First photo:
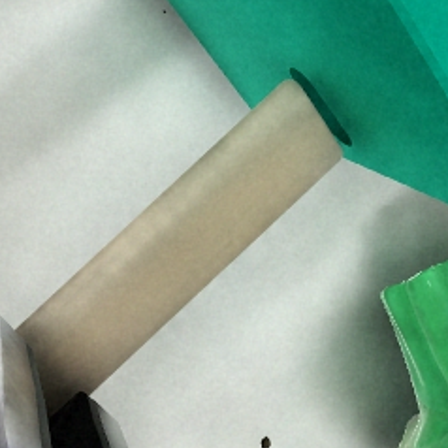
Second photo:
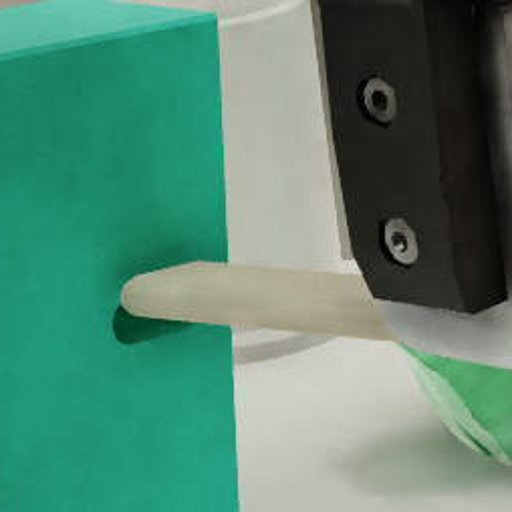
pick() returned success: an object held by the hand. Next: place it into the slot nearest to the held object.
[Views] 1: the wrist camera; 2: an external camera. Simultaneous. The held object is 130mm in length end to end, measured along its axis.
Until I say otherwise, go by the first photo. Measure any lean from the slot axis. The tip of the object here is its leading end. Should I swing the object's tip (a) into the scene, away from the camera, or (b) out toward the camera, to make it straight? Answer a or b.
b
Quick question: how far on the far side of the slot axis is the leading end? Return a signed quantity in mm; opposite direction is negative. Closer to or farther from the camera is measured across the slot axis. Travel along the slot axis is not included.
-4
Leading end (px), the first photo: (318, 116)
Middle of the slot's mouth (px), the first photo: (321, 108)
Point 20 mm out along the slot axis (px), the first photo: (214, 205)
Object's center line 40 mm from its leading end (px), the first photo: (95, 326)
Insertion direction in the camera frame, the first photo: [0.74, -0.67, 0.02]
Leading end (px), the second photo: (162, 287)
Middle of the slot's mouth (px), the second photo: (159, 313)
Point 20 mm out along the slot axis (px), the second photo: (283, 339)
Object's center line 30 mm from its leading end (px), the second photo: (345, 302)
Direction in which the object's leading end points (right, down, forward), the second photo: [-0.65, 0.00, 0.76]
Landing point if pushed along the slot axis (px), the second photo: (149, 285)
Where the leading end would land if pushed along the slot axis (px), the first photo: (329, 105)
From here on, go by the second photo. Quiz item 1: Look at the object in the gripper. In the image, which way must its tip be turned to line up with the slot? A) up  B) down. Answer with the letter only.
A
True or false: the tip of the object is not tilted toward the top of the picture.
True
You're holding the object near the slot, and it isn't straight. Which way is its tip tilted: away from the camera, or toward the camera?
away
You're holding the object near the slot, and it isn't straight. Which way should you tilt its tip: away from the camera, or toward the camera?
toward
